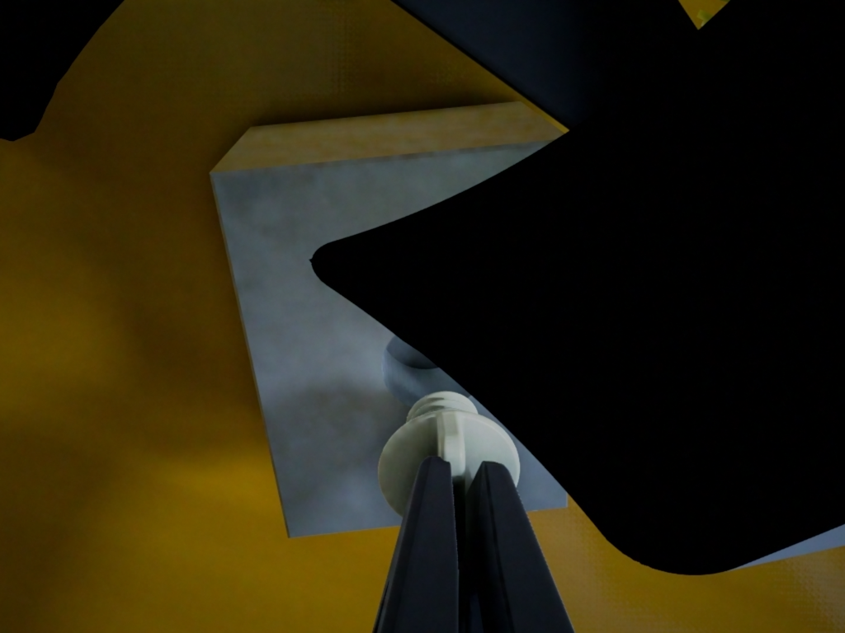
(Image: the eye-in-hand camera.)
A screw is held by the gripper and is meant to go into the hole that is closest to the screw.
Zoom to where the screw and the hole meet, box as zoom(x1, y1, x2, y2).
zoom(260, 260, 560, 560)
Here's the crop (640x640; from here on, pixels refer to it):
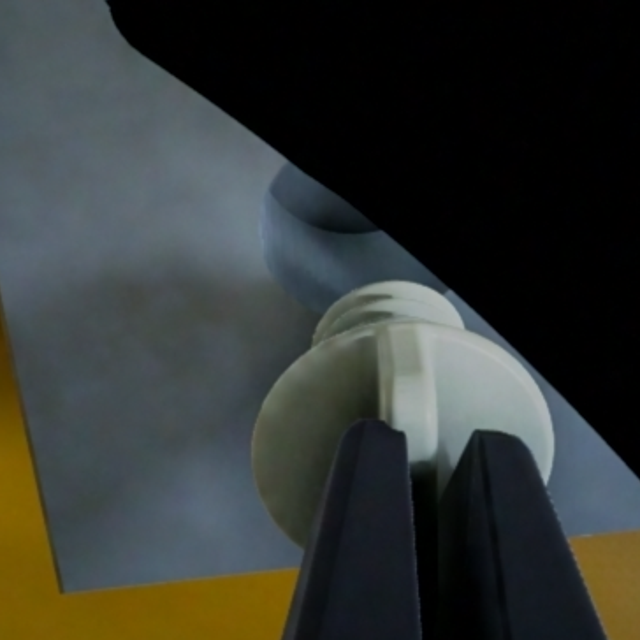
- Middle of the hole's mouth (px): (370, 227)
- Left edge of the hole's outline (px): (259, 245)
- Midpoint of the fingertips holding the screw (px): (419, 464)
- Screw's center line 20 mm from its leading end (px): (412, 501)
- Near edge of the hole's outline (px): (353, 127)
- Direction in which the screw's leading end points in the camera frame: [-0.05, -0.39, 0.92]
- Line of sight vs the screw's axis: 31 deg
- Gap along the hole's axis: 3.5 mm
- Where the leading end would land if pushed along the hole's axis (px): (385, 313)
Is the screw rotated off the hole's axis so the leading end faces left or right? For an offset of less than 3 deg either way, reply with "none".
none
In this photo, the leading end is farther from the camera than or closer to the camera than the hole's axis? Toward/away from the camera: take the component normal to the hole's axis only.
Farther
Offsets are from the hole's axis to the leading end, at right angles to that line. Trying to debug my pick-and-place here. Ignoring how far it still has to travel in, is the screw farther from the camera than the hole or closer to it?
Farther
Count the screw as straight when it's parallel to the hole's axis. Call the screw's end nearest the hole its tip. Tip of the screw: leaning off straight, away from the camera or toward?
Away
